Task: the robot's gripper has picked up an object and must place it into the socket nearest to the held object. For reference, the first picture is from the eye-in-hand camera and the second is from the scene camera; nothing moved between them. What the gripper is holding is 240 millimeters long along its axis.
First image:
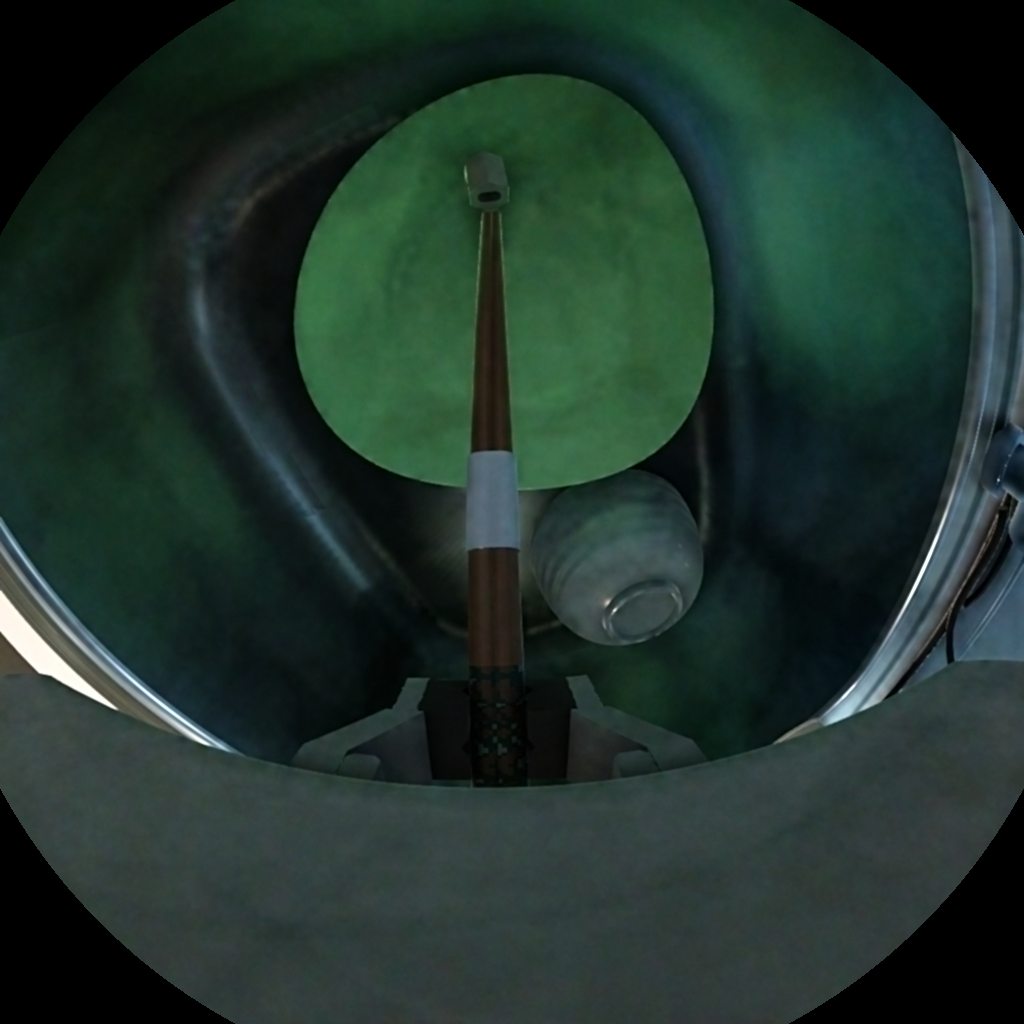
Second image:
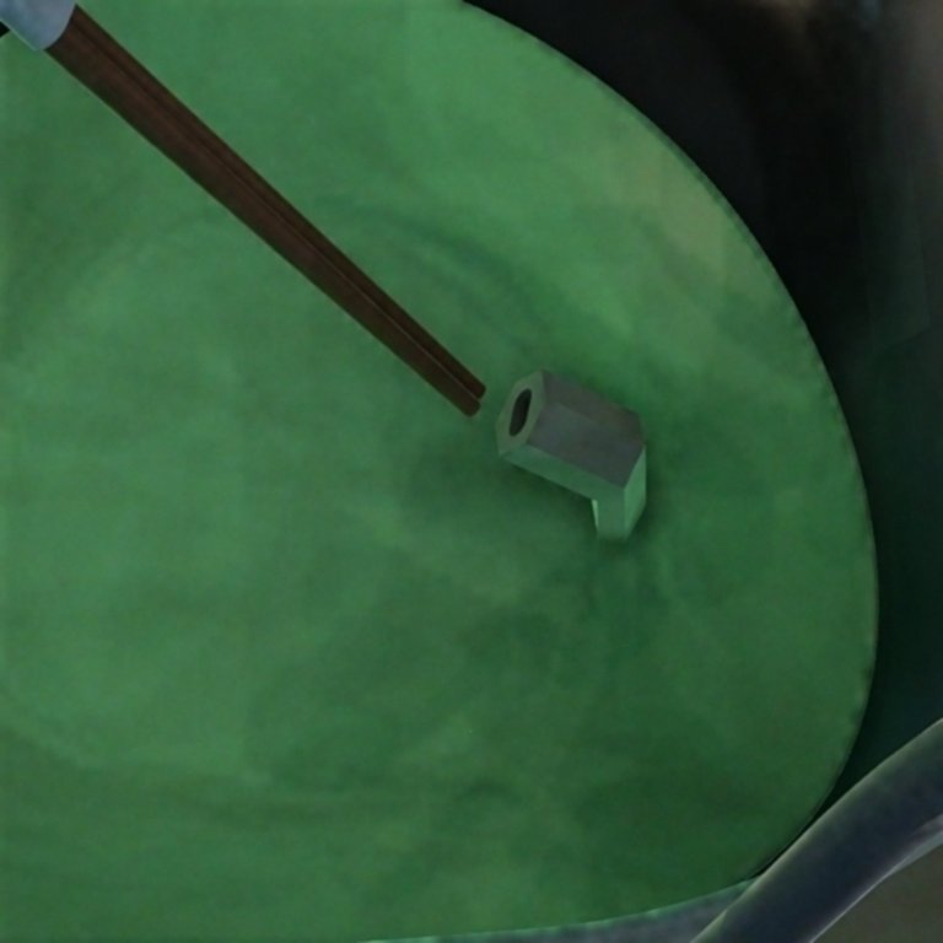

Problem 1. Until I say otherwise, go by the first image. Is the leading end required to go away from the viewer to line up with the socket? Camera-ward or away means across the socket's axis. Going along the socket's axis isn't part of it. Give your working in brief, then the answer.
The first image: leading end at (491, 214), socket at (489, 196)
The second image: leading end at (476, 401), socket at (520, 412)
Let g be the gap along the axis, d the offset away from the first image's camera, and s the offset to the right in the first image
s ≈ -0.5 mm
In the first image it looks 8.1 mm out along the axis: 0.7 g + 0.72 d = 8.1
In the second image it looks 8.5 mm out along the axis: 0.91 g + 0.35 d - 0.23 s = 8.5
Solving: g = 7.8 mm, d = 3.7 mm
Answer: no
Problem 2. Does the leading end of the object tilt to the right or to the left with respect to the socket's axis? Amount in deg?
right, 4°
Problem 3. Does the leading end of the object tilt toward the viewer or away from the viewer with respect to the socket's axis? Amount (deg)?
away, 19°
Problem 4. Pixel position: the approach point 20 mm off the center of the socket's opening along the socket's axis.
(494, 228)
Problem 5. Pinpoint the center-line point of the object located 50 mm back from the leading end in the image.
(490, 281)
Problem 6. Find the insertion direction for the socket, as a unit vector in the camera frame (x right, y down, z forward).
[-0.13, -0.99, 0.01]
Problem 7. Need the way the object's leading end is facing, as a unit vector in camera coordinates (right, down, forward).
[-0.03, -0.94, 0.33]
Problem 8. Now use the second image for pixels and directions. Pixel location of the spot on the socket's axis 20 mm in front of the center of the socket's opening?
(432, 371)
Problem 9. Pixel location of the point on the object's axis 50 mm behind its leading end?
(310, 252)
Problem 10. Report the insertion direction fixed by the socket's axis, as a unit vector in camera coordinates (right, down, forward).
[0.83, 0.38, 0.41]
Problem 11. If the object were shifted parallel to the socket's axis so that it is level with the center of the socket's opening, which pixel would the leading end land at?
(510, 417)
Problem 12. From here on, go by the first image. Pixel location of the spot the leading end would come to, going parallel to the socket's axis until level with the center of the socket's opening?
(489, 202)
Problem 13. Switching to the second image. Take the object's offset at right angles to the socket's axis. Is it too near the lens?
No
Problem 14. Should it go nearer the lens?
Yes
